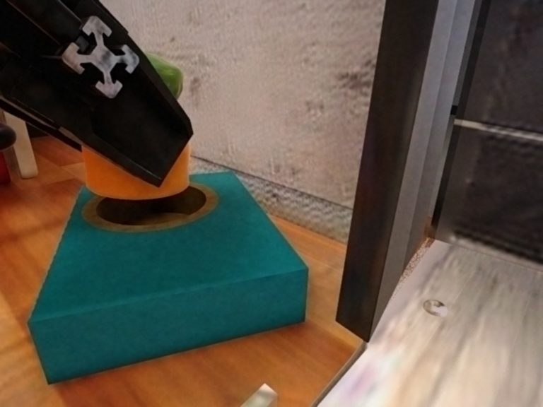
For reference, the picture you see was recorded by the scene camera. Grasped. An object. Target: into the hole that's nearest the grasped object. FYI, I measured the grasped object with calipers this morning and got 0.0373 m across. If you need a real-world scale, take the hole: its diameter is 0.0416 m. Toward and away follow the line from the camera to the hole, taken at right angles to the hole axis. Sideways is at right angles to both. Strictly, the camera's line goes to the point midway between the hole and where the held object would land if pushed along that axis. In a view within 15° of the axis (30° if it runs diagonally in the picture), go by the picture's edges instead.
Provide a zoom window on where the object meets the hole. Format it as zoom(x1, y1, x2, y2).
zoom(0, 40, 270, 310)
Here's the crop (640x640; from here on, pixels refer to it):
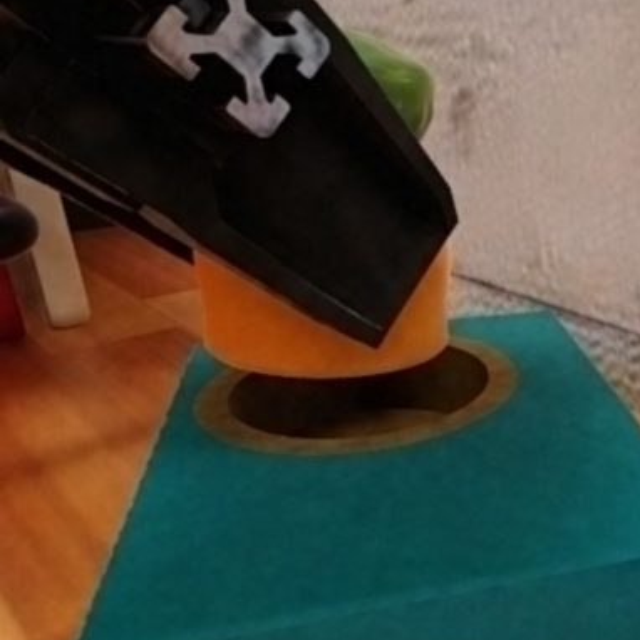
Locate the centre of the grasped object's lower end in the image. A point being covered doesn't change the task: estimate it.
(332, 341)
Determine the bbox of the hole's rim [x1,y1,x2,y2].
[228, 339, 488, 439]
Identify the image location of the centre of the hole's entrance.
(363, 382)
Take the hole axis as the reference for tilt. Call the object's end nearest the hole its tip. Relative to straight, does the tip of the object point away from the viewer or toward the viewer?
toward
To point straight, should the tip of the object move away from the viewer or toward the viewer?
away
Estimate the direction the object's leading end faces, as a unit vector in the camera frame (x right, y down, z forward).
[-0.09, 0.94, 0.34]
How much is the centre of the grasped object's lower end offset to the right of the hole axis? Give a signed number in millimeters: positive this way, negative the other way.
-4.0
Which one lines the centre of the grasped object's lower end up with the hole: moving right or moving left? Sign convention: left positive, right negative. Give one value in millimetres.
-4.0
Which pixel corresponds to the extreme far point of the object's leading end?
(329, 311)
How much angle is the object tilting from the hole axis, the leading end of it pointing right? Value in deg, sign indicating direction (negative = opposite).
-5
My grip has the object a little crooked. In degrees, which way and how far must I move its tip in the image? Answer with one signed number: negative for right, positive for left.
-5°
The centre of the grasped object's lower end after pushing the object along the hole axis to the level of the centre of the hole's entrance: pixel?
(338, 386)
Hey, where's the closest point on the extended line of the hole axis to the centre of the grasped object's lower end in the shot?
(358, 337)
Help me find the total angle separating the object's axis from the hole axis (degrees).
6 deg
